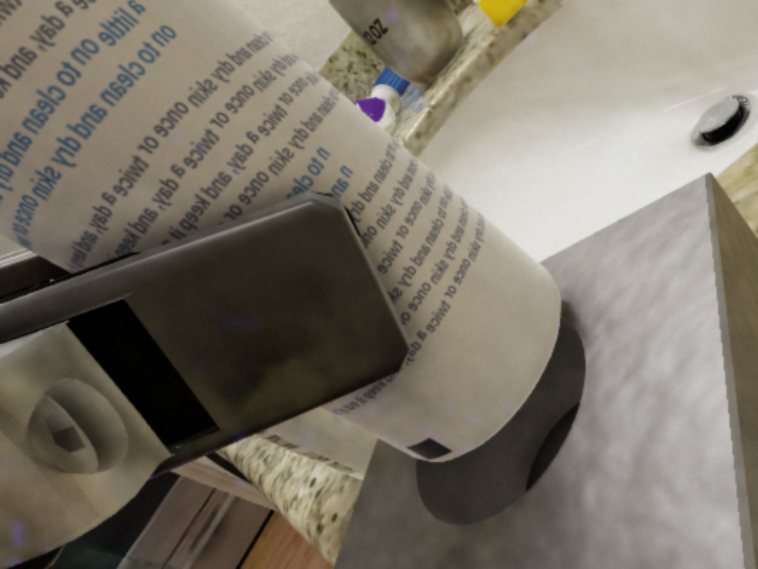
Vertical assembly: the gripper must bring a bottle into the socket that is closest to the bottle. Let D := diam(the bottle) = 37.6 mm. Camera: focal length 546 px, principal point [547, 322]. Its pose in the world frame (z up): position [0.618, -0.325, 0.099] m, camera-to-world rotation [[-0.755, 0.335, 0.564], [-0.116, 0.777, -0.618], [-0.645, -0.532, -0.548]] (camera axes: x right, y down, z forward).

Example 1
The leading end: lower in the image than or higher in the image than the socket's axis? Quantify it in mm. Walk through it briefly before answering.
Leading end at [490, 366], socket at [493, 408]
Gap along the axis ≈ 2.7 mm
Pushed straight in, it lands at [501, 374]
Its miss has a component of 32.5 px up in the image
Scale that way ≈ 5.95 px/mm
Offset = 32.5 / 5.95 = 5.5 mm
Answer: 5.5 mm higher

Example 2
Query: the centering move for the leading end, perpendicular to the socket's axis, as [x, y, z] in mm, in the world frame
[0.2, 6.7, 0.0]

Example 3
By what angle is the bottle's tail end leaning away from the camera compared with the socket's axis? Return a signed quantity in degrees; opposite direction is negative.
5

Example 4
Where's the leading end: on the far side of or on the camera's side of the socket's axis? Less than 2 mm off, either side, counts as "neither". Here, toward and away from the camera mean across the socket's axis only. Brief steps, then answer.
Leading end at [490, 366], socket at [493, 408]
Gap along the axis ≈ 2.7 mm
Pushed straight in, it lands at [501, 374]
Its miss has a component of 12.5 px away from the camera
Scale that way ≈ 3.23 px/mm
Offset = 12.5 / 3.23 = 3.9 mm
Answer: far side

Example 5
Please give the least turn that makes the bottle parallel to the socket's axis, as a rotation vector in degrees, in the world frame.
[-3, -4, 0]
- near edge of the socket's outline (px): [556, 454]
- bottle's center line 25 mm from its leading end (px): [366, 281]
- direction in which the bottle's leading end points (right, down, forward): [0.69, 0.55, 0.47]
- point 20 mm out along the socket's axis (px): [398, 347]
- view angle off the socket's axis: 56°
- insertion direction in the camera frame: [0.65, 0.53, 0.55]
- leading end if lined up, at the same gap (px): [482, 401]
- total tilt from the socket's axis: 5°
